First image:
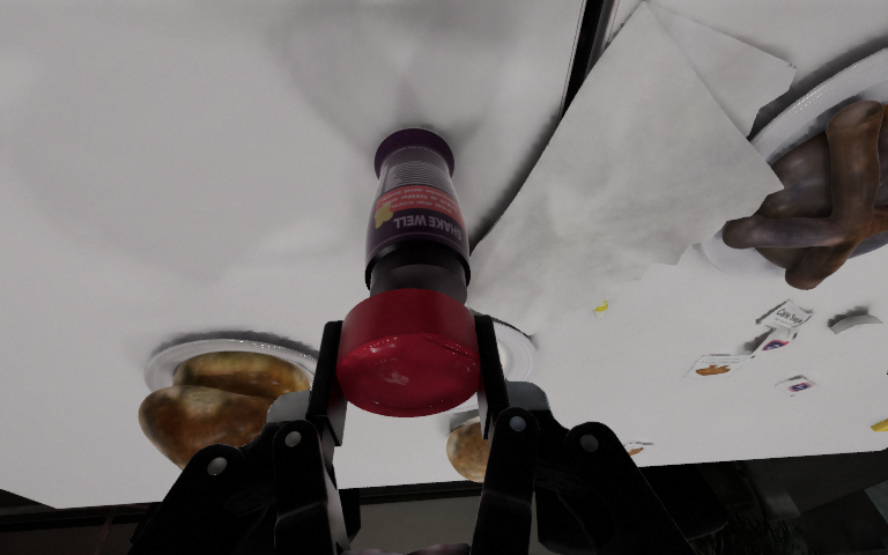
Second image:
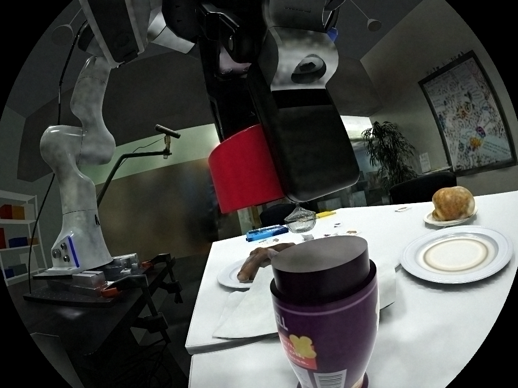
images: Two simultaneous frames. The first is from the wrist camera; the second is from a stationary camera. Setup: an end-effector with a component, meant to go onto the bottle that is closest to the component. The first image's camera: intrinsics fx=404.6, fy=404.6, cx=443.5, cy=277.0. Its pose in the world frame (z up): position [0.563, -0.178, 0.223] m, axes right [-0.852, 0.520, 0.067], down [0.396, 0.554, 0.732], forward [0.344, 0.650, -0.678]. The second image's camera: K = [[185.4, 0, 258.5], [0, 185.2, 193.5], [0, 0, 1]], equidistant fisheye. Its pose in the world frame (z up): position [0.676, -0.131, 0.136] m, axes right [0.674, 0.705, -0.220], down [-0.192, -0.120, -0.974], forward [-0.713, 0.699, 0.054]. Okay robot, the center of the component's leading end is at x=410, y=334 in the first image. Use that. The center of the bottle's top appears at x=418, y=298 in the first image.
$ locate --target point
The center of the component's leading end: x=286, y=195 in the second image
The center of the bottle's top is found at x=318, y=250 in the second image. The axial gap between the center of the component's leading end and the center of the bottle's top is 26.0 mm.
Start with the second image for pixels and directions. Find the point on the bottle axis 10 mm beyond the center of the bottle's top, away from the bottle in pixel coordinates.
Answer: x=314, y=228
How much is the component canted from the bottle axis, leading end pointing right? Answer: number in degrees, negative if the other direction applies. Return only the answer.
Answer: 3
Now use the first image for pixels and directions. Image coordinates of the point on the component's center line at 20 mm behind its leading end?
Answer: x=410, y=382
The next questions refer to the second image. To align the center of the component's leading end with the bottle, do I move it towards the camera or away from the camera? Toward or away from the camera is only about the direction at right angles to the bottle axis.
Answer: Away
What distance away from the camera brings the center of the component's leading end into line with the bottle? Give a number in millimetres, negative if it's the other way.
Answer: 7.5
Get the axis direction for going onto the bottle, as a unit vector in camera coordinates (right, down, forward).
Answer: [0.22, 0.97, -0.05]
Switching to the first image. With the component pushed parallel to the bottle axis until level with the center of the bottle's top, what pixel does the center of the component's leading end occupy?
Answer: x=409, y=282
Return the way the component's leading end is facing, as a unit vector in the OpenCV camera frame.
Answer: [-0.07, -0.69, 0.72]
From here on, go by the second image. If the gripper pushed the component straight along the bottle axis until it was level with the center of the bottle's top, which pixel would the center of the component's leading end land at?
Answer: x=300, y=260
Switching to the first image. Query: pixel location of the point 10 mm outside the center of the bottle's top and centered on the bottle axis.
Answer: x=419, y=316
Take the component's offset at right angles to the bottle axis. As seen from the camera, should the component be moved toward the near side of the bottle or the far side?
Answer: far
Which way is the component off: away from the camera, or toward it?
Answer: toward
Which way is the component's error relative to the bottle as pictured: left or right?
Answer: Left
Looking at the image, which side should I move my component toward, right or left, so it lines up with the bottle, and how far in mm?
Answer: Right, 3.9 mm
